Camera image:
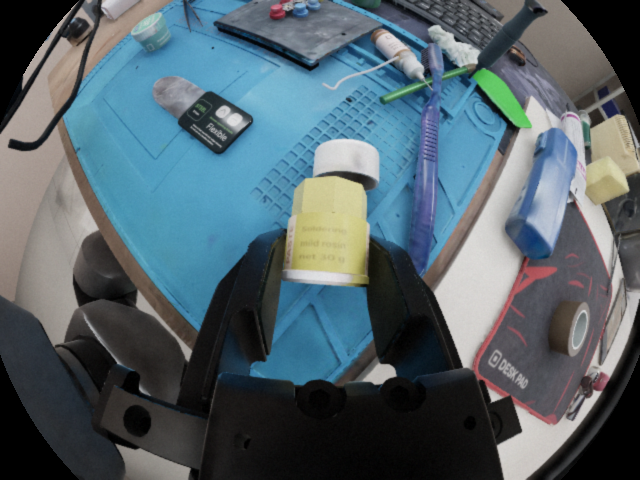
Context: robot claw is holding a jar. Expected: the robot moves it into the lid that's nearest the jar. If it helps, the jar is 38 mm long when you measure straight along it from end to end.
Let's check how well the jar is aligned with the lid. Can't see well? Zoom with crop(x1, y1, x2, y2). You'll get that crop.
crop(190, 30, 470, 310)
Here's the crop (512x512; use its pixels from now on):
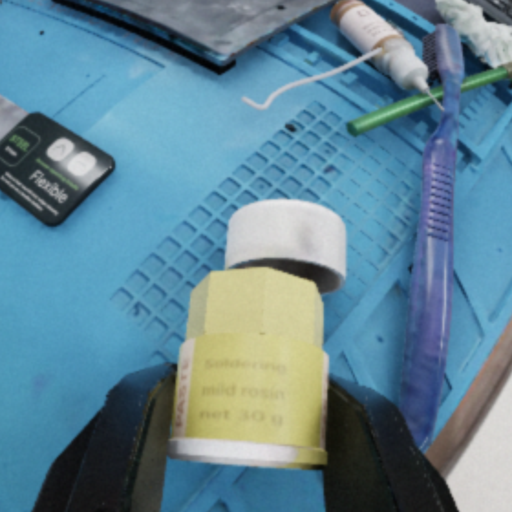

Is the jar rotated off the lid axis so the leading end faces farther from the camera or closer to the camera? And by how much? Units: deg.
7° farther

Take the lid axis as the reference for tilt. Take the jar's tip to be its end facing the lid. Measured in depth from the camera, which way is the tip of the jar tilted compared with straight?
Away from the camera

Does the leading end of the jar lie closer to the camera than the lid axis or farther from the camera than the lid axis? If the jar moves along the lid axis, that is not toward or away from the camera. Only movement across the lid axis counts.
closer

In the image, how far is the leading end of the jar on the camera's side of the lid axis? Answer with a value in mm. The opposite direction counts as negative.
21.3
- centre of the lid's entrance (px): (284, 280)
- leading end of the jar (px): (258, 296)
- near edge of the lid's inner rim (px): (287, 259)
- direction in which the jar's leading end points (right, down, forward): [0.08, -0.98, 0.19]
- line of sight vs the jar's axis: 67°
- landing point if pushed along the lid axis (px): (261, 250)
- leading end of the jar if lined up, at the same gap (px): (282, 319)
